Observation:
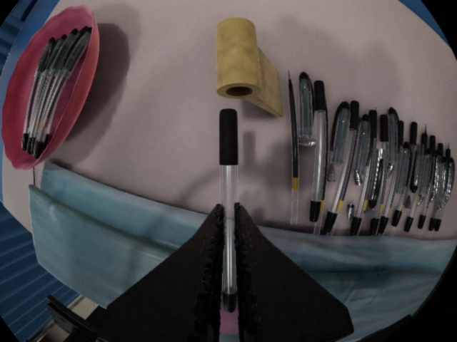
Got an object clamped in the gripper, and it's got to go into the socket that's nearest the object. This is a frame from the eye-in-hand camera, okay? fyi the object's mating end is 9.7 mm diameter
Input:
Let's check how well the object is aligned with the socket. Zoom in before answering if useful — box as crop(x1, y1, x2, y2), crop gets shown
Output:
crop(170, 60, 280, 170)
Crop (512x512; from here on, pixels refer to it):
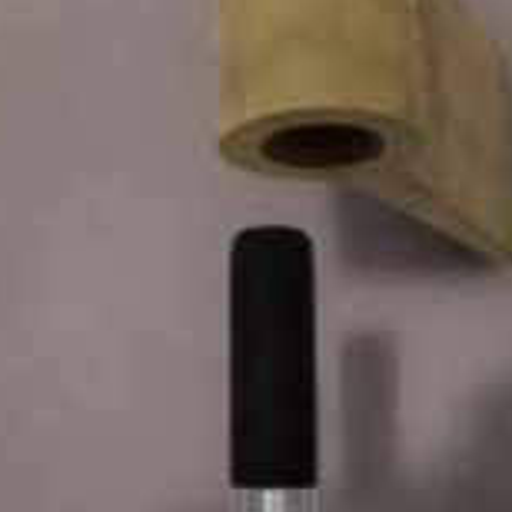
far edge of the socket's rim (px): (321, 168)
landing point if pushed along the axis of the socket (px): (269, 156)
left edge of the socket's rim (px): (257, 149)
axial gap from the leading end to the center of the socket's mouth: 9.5 mm
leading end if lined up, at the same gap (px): (325, 227)
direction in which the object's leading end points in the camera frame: [-0.01, -1.00, -0.06]
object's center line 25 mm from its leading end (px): (273, 456)
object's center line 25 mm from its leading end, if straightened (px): (278, 455)
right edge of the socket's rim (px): (385, 146)
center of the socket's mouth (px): (321, 147)
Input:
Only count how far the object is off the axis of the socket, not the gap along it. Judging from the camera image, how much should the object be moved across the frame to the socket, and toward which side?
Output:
6.0 mm toward the right
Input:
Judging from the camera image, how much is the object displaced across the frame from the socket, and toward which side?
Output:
6.0 mm toward the left
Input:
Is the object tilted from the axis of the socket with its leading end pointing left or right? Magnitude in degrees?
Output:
right, 1°
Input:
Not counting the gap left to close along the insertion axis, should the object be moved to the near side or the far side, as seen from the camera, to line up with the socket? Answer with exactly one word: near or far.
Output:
near
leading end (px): (271, 234)
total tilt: 1°
